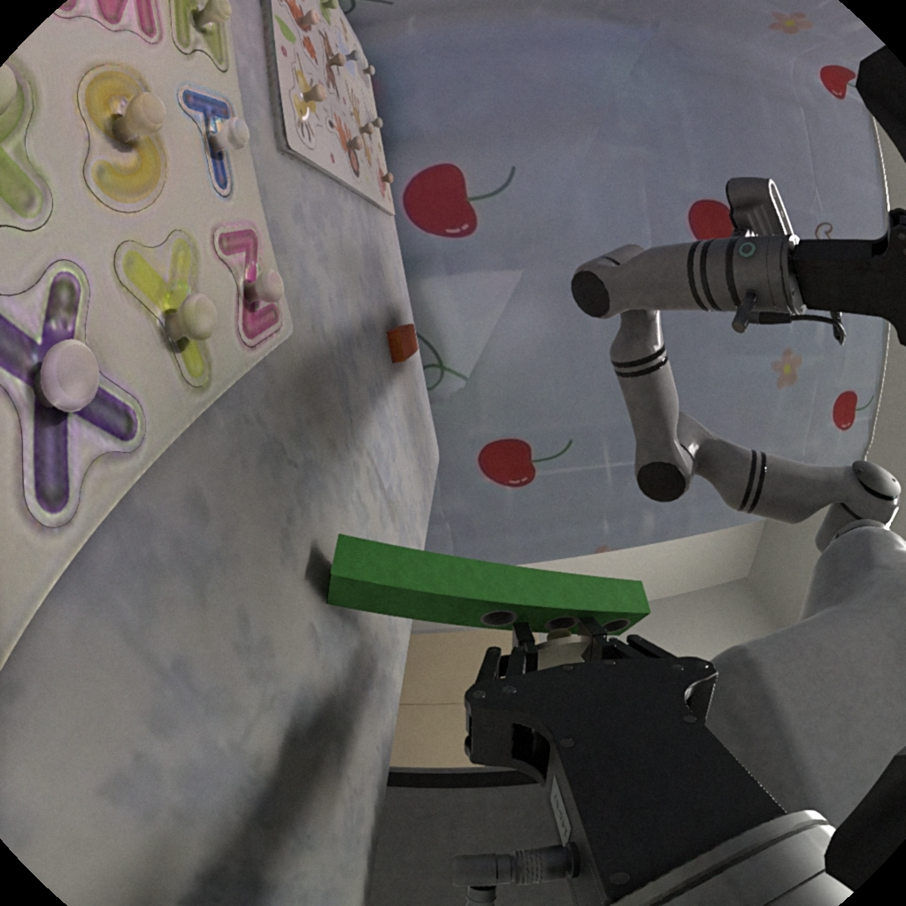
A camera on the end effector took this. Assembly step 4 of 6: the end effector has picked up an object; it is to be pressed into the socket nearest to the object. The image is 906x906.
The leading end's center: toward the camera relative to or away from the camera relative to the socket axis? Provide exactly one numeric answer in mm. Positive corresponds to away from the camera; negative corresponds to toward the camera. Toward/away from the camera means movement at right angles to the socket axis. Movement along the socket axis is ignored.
1.9

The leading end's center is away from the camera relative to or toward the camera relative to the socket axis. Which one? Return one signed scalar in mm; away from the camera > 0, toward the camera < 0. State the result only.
1.9
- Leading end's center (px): (558, 630)
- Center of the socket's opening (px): (561, 623)
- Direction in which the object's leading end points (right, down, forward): [-0.01, -0.67, 0.74]
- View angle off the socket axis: 67.3°
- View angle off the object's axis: 68.2°
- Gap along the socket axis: 2.6 mm
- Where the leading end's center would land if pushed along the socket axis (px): (557, 625)
